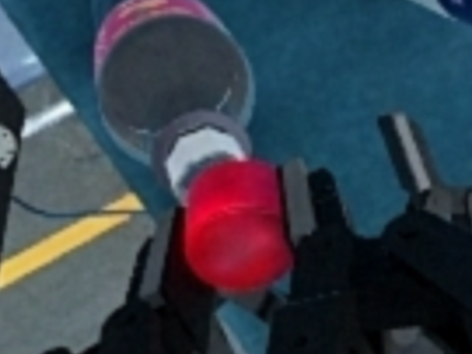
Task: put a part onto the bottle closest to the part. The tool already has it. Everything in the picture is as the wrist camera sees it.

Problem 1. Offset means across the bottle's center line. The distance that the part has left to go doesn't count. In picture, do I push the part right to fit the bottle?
No
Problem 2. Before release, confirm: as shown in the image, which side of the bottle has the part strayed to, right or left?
Right
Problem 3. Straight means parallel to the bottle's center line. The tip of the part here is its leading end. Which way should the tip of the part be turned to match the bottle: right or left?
Left
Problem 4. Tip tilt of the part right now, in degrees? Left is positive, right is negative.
-13°
